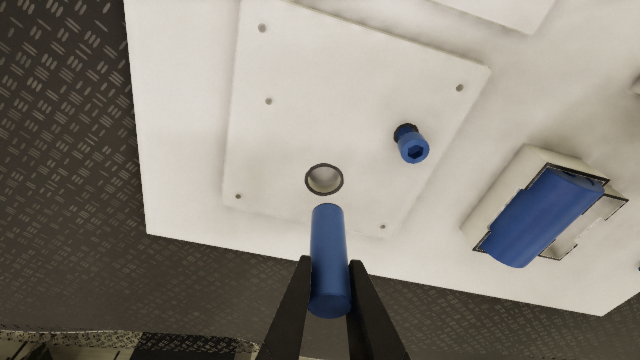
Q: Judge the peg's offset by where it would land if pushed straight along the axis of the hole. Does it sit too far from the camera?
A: Yes.
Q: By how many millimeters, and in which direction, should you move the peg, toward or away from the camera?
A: 3.7 mm toward the camera
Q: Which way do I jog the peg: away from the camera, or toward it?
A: toward
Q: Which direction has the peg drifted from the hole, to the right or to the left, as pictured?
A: It has drifted to the right.
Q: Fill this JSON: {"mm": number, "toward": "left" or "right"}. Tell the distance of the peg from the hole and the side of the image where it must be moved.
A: {"mm": 1.3, "toward": "left"}
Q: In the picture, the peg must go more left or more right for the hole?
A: More left
